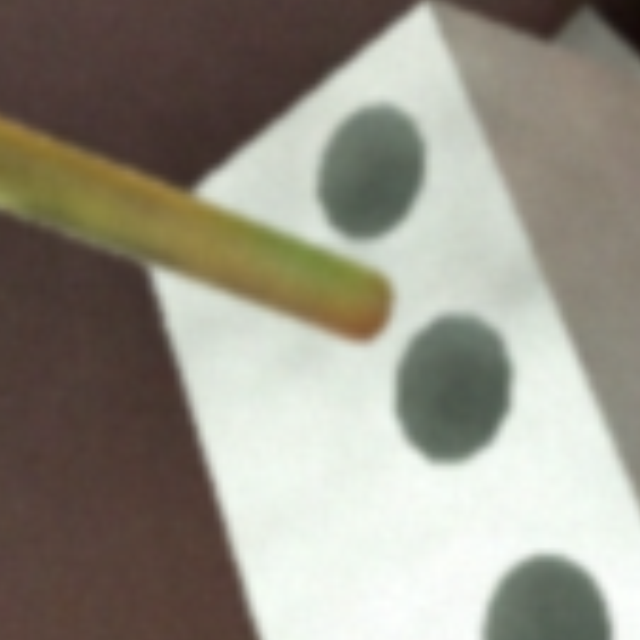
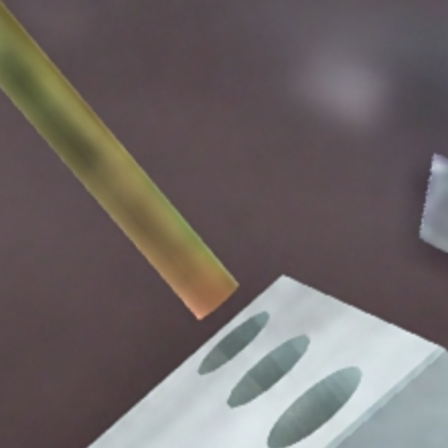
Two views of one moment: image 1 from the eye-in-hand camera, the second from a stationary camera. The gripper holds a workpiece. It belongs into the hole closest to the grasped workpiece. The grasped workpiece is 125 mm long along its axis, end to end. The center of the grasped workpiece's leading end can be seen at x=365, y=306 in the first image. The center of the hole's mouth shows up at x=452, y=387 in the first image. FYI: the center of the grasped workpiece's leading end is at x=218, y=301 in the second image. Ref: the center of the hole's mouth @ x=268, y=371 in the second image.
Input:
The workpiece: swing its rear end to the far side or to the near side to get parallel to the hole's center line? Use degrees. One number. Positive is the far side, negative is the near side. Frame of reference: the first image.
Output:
-2.2
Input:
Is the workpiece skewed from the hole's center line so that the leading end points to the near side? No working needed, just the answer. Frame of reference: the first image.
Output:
Yes
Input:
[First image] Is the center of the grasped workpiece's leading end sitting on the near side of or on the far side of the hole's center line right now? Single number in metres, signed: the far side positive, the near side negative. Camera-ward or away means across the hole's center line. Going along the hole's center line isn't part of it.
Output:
0.002
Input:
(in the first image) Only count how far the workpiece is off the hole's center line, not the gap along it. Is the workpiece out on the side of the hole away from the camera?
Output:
Yes
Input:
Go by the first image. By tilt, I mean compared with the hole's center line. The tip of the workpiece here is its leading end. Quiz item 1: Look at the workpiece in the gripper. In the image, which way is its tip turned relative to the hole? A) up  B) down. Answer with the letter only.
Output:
B
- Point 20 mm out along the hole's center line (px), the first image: x=265, y=330
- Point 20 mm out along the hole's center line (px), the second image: x=149, y=231
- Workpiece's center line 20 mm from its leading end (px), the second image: x=99, y=160
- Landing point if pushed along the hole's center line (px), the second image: x=266, y=358
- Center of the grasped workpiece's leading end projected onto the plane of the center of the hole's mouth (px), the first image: x=442, y=330
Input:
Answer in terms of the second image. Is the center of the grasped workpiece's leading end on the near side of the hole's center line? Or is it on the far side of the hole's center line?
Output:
Far side
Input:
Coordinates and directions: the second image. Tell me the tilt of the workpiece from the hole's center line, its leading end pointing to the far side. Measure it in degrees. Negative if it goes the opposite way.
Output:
-3.8
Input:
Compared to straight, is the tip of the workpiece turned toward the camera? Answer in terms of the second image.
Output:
Yes
